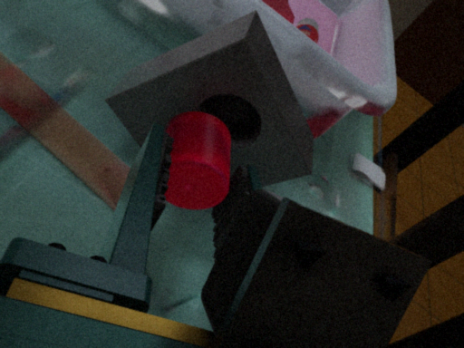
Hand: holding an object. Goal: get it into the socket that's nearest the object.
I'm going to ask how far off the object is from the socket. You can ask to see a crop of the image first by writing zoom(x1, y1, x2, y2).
zoom(120, 50, 330, 260)
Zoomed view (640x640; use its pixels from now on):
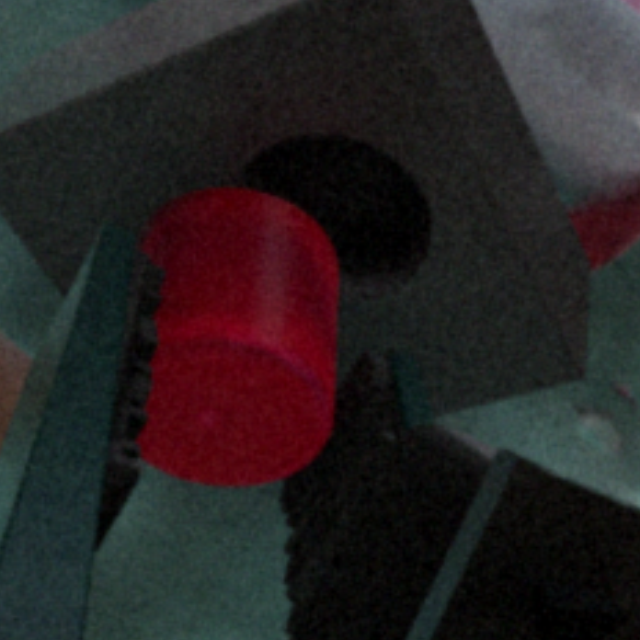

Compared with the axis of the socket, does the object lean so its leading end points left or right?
left

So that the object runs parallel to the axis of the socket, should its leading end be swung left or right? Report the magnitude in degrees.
right, 9.4 degrees

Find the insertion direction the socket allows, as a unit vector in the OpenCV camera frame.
[0.19, -0.65, 0.74]

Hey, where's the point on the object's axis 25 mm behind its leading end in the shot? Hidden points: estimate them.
(216, 397)

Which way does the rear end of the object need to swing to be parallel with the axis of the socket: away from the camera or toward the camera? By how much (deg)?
toward, 2.9 degrees

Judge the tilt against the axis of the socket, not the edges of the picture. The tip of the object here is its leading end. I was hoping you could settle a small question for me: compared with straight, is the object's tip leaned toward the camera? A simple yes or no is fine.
Yes

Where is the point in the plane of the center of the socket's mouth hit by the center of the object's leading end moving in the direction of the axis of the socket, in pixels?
(263, 206)

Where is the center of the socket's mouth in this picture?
(329, 222)

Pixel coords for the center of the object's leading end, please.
(237, 266)

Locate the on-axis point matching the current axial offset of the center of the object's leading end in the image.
(308, 284)

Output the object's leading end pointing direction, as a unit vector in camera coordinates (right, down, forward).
[0.05, -0.73, 0.68]
